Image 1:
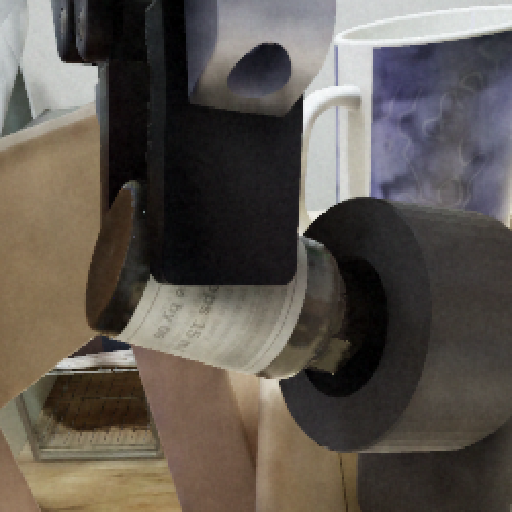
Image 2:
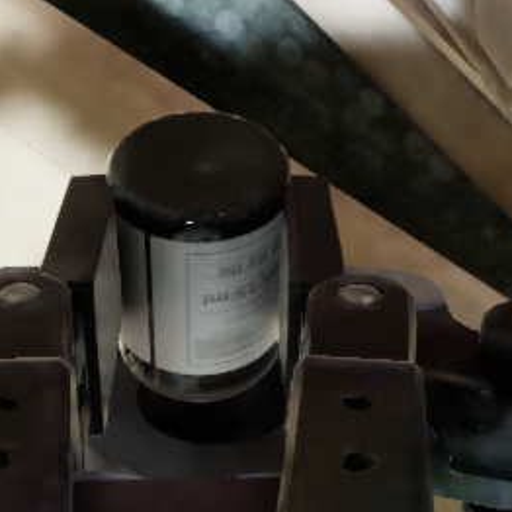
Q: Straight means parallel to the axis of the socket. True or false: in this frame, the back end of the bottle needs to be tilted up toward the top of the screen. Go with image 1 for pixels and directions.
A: False
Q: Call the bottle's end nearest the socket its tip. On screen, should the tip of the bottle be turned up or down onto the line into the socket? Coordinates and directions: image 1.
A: up
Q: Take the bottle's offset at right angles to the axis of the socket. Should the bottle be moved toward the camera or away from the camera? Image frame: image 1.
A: away from the camera
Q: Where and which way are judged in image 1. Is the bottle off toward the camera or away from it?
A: toward
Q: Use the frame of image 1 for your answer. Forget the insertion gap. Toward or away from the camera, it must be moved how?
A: Away from the camera
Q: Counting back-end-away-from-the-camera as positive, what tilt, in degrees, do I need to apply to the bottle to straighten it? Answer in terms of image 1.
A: -2 degrees
